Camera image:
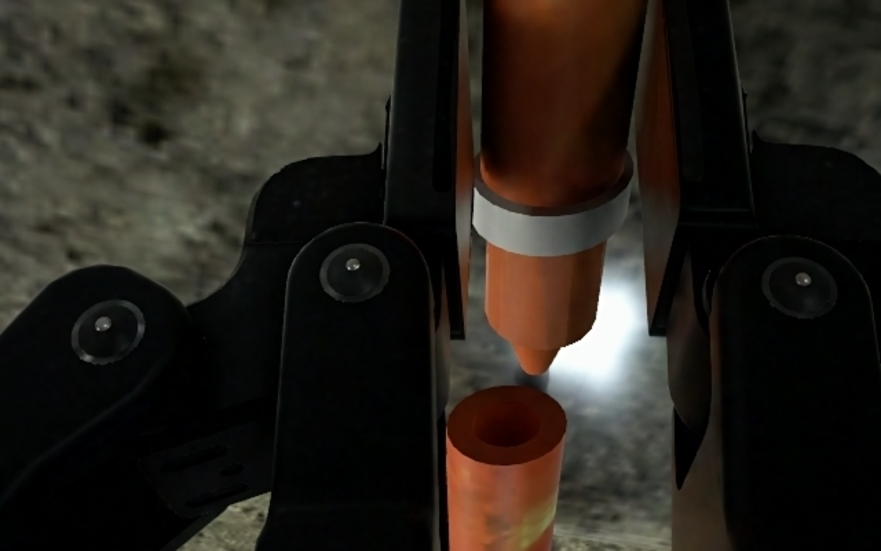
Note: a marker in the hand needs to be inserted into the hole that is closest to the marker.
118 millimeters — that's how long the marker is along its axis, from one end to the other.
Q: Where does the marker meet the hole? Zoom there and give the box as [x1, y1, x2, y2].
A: [370, 71, 850, 551]
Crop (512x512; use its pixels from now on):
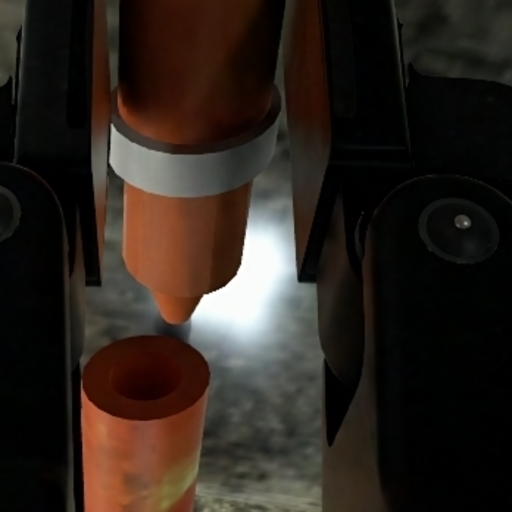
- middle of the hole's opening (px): (146, 376)
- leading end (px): (177, 313)
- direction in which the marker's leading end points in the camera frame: [0.02, 0.73, 0.68]
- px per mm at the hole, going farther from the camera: 4.7
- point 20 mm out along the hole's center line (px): (152, 270)
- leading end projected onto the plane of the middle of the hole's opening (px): (170, 392)
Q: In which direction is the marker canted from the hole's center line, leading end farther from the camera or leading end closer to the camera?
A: farther
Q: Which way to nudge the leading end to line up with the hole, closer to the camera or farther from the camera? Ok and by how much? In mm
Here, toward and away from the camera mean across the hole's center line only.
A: farther, 3.0 mm
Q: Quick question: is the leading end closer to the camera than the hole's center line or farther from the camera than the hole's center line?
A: closer
